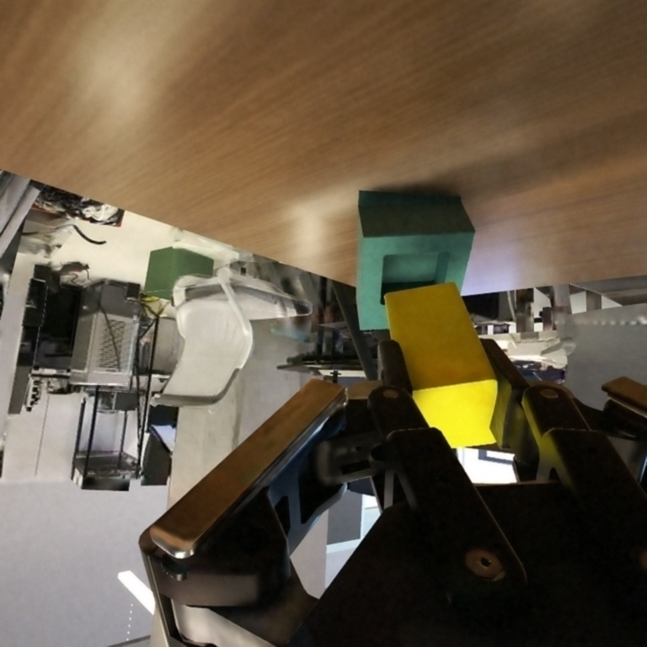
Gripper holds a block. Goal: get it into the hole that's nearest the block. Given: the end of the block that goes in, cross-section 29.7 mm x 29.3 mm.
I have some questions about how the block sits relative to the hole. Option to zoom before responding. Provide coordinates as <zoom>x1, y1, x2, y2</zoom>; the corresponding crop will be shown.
<zoom>240, 180, 550, 490</zoom>
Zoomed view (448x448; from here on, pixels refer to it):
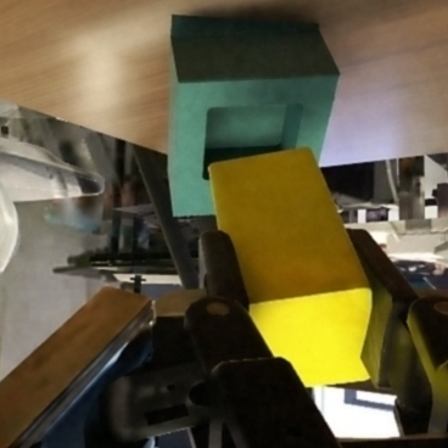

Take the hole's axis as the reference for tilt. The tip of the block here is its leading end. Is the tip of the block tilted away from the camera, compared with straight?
Yes

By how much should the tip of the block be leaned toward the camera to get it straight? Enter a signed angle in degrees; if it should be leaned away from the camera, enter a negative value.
10°

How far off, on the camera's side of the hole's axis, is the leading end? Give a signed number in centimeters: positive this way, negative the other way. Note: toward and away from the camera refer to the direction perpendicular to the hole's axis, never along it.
0.49

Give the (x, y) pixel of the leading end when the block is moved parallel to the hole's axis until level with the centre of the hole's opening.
(246, 133)

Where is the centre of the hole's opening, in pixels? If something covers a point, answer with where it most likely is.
(250, 143)

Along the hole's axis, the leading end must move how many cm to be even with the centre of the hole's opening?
3.02 cm

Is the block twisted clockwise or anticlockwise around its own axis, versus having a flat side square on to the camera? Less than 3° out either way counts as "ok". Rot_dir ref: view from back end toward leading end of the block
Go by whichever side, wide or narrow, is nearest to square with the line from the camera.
clockwise

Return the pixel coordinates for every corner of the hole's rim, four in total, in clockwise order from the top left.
(207, 107), (304, 103), (289, 176), (201, 180)

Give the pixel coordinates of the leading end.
(263, 196)

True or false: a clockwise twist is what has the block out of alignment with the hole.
False

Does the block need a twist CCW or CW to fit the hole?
It needs a 10° twist CW.

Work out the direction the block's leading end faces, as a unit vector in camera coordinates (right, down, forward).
[0.02, -0.57, 0.82]

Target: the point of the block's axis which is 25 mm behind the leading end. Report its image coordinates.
(278, 249)

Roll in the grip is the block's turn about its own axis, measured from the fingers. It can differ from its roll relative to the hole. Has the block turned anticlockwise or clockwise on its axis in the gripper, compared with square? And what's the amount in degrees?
11° anticlockwise

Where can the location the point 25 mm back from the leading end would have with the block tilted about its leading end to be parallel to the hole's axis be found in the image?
(280, 260)
